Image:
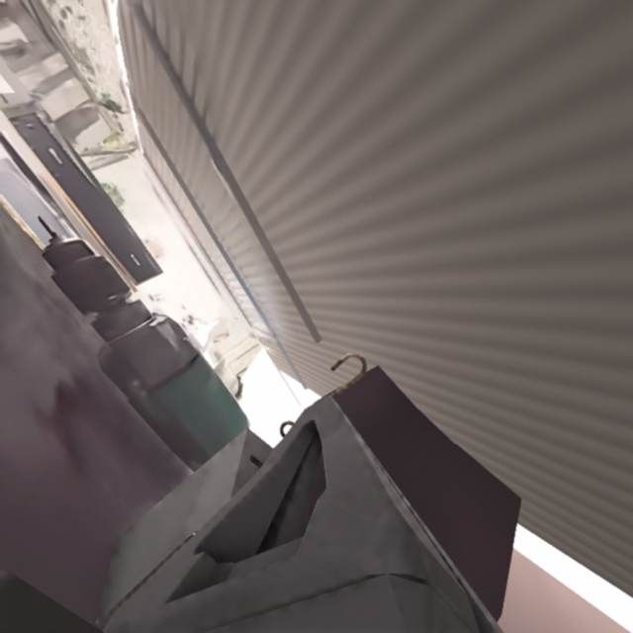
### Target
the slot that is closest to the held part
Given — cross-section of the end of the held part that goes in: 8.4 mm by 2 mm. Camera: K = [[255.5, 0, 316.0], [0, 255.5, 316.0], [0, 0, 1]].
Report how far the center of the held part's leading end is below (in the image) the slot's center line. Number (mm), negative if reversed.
-2.8
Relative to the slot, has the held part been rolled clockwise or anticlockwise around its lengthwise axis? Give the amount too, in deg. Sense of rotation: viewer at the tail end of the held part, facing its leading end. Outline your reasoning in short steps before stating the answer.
Across its leading end, its midline runs from (277, 430) to (285, 442)
Matched to the slot, that would run from (276, 431) to (285, 440)
So it's rolled about 25° clockwise
So: 25° clockwise
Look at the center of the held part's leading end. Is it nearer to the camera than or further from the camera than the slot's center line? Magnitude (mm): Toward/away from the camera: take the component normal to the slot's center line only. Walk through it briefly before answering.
Leading end at (281, 436), slot at (258, 463)
Gap along the axis ≈ 13.8 mm
Pushed straight in, it lands at (258, 454)
Its miss has a component of 5.0 px further from the camera
Scale that way ≈ 1.42 px/mm
Offset = 5.0 / 1.42 = 3.5 mm
So: 3.5 mm further
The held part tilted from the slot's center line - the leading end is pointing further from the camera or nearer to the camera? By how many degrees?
8° nearer
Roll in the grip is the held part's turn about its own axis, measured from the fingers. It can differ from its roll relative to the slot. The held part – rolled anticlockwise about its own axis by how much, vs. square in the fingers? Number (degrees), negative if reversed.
-23
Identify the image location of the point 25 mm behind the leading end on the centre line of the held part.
(324, 400)
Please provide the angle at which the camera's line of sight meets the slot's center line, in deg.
55
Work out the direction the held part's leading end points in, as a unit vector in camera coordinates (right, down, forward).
[-0.78, 0.63, -0.01]
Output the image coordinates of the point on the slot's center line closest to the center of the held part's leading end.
(281, 444)
